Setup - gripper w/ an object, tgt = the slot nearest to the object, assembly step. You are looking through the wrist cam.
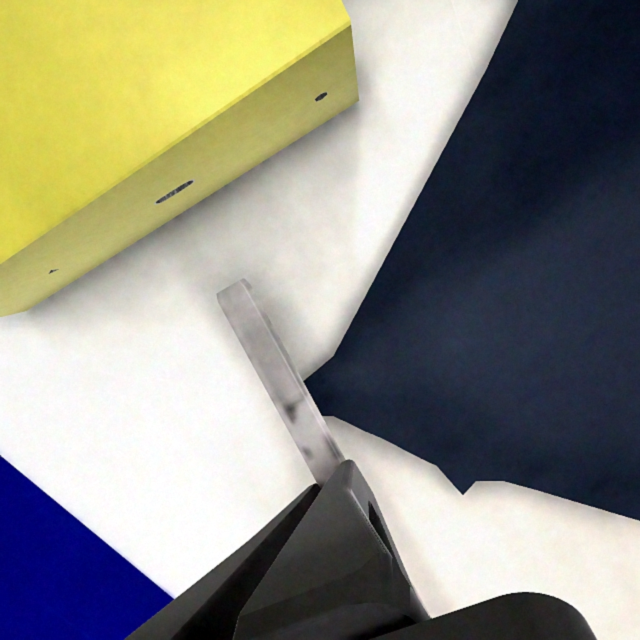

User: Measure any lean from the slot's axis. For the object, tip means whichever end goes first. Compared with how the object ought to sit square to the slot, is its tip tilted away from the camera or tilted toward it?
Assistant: Away from the camera
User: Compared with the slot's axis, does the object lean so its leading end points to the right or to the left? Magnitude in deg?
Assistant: 1° right
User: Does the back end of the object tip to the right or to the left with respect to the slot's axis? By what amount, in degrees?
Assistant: 1° left
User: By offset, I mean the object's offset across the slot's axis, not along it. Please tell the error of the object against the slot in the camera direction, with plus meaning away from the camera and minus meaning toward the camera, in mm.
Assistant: -3.1 mm
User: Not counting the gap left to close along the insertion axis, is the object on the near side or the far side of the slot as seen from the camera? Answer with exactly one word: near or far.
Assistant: near
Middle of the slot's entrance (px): (174, 192)
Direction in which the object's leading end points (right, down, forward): [-0.47, -0.88, -0.04]
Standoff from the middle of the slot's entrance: 31.6 mm
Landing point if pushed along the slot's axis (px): (173, 188)
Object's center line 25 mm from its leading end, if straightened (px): (271, 358)
